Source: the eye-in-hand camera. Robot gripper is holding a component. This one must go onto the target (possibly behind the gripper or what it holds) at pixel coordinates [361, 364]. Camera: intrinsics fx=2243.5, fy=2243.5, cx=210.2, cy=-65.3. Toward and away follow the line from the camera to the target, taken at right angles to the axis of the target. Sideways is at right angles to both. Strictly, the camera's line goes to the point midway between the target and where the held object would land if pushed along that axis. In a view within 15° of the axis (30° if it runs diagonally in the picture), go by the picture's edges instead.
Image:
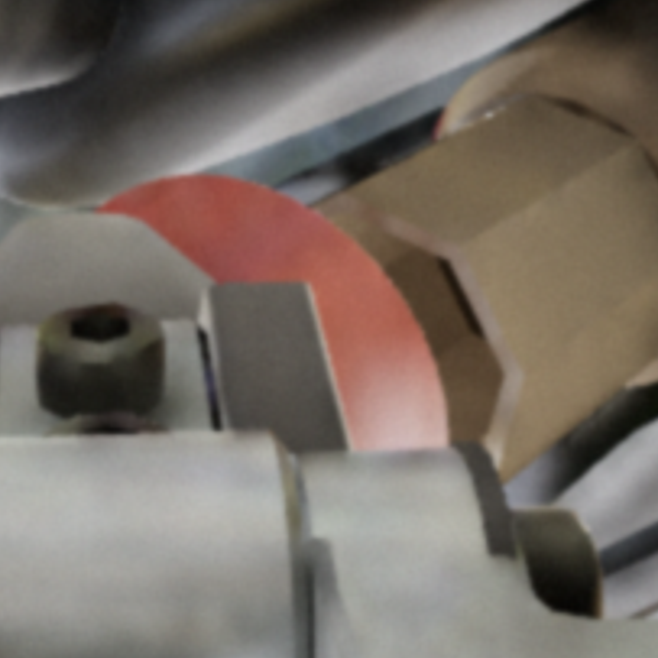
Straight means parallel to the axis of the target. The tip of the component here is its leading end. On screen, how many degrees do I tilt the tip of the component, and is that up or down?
4.9°, down
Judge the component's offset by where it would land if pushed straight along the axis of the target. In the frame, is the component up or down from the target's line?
It's up from the line in the frame.
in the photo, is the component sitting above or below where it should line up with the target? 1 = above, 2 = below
1
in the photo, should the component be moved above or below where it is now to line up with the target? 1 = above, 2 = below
2
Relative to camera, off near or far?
Near
